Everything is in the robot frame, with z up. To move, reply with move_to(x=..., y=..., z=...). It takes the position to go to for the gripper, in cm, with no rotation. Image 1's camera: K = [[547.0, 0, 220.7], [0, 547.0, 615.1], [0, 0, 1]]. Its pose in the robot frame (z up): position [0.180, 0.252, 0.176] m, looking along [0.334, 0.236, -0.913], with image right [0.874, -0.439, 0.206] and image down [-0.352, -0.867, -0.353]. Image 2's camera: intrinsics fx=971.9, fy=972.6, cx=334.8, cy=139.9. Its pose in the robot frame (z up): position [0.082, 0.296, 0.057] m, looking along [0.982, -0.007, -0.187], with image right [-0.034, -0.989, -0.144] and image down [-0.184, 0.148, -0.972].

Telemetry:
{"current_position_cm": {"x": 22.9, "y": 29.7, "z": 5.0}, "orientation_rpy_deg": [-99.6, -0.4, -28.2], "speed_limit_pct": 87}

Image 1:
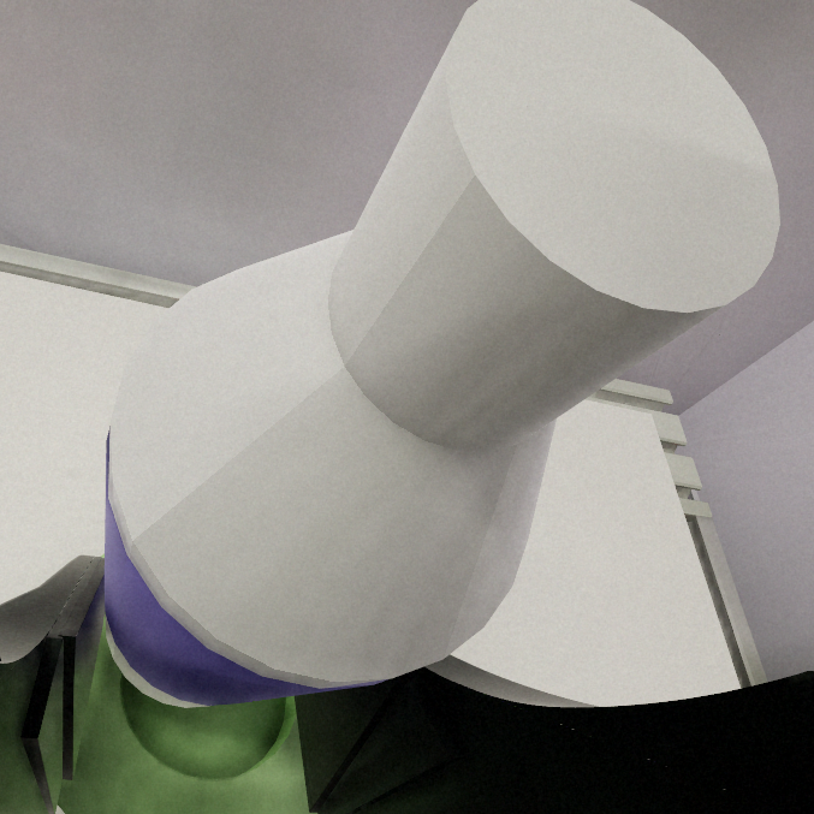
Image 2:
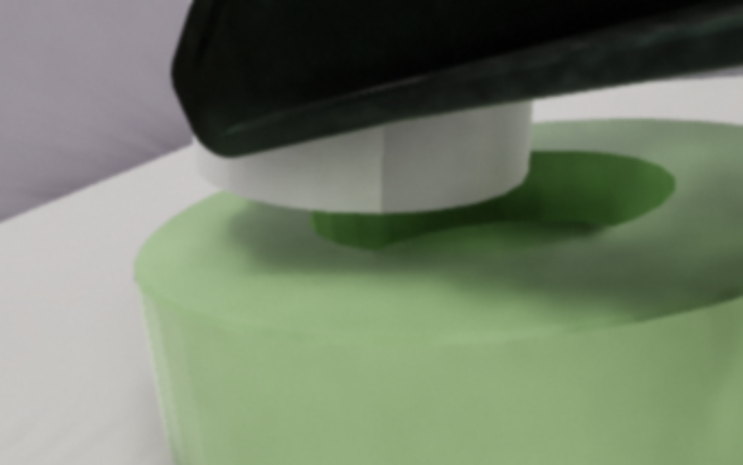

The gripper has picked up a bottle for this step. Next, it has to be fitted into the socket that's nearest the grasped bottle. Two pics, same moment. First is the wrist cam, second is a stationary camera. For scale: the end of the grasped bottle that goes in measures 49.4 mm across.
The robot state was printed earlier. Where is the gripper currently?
{"x": 22.9, "y": 29.7, "z": 5.0}

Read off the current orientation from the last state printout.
[-99.6, -0.4, -28.2]
